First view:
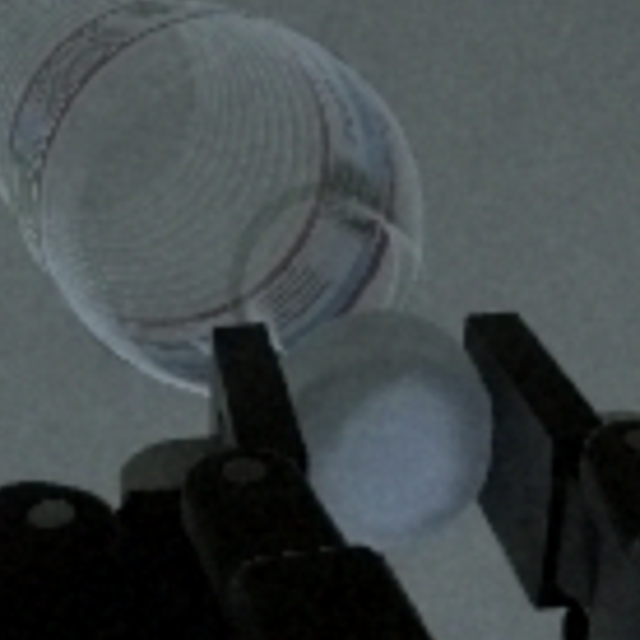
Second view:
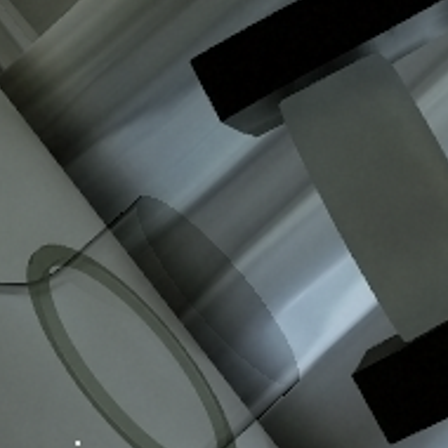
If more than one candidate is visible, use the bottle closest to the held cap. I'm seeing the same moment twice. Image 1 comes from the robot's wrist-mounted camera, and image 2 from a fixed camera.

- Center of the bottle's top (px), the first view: [353, 301]
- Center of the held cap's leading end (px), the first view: [370, 412]
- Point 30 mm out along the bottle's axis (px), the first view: [456, 380]
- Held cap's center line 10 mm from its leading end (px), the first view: [385, 449]
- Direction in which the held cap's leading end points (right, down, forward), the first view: [-0.03, -0.35, 0.94]
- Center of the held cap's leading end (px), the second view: [344, 220]
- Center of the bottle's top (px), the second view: [218, 287]
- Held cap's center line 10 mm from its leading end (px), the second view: [430, 172]
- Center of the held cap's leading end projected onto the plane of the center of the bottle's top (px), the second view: [258, 296]
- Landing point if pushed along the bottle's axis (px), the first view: [336, 380]
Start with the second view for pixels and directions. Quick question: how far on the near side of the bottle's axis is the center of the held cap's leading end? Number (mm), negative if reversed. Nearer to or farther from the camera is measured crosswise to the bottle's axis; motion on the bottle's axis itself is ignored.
-10.5
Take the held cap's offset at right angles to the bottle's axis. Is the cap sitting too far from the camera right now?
Yes
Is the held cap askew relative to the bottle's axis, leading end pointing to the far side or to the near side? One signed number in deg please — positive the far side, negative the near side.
-3
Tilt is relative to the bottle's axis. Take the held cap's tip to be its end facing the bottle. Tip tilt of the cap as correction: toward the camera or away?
As correction, the tip should be tilted 3° away from the camera.
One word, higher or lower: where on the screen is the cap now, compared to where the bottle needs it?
lower
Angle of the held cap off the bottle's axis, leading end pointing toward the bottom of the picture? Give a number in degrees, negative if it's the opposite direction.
-13
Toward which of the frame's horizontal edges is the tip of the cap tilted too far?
Toward the top edge
